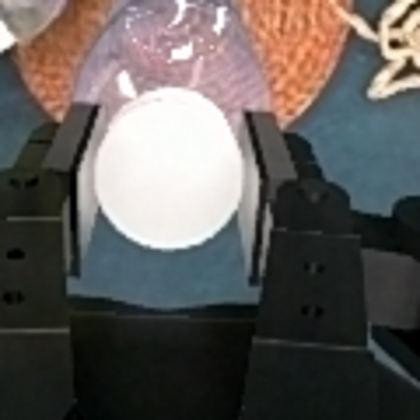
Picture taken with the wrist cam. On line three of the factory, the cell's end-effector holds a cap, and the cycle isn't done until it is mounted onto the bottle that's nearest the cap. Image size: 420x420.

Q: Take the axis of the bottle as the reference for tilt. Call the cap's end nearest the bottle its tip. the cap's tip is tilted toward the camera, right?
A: no
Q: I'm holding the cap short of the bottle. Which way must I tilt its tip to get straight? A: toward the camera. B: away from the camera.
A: A
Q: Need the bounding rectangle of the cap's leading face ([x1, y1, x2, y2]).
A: [97, 99, 241, 241]
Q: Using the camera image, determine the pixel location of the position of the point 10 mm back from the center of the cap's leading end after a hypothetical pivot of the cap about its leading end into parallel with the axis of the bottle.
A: (168, 191)
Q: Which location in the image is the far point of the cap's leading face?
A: (167, 241)
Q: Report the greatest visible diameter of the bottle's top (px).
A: 132 px
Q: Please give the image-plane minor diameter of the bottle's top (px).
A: 120 px
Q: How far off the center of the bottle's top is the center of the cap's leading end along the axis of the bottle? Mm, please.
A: 11.5 mm
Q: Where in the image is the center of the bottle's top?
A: (169, 150)
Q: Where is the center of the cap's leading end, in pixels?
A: (169, 171)
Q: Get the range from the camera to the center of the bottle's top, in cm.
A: 16.9 cm
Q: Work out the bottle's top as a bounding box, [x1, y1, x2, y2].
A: [103, 88, 235, 209]
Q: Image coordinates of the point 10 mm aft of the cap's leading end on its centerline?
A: (169, 176)
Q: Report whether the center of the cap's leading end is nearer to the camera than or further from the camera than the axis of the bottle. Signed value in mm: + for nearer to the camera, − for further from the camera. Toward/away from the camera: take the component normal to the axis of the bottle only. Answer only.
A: 0.0
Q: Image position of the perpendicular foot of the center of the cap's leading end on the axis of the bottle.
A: (168, 171)
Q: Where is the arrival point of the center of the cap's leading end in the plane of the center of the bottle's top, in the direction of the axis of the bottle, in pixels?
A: (170, 150)
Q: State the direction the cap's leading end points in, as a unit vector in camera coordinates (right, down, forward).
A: [0.01, 0.10, 1.00]
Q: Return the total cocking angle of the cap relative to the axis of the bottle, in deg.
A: 19°
